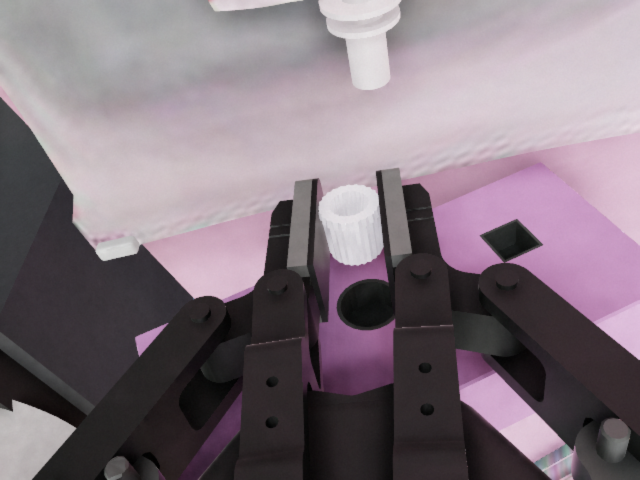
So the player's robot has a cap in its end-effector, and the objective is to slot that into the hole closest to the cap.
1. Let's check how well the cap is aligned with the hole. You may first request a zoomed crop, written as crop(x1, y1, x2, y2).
crop(290, 180, 490, 380)
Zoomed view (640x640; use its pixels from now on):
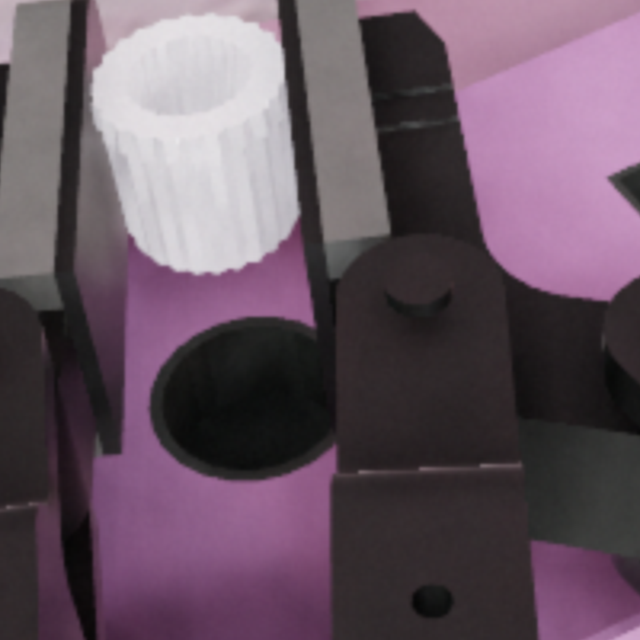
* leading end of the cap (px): [216, 222]
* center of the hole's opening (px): [252, 396]
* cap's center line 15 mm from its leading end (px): [192, 94]
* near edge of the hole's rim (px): [268, 468]
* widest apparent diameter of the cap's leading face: 172 px
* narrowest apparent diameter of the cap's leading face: 114 px
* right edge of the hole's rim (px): [343, 377]
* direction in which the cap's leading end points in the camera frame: [0.18, 0.74, 0.65]
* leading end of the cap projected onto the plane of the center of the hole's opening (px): [240, 333]

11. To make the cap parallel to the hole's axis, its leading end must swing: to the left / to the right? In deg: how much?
right, 1°

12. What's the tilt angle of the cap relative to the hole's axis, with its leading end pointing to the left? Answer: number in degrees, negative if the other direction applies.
1

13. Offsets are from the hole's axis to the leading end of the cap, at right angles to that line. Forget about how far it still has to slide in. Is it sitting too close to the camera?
No

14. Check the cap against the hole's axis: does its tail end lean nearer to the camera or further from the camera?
further

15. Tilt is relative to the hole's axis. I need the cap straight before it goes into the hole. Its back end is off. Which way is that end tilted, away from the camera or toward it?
Away from the camera.
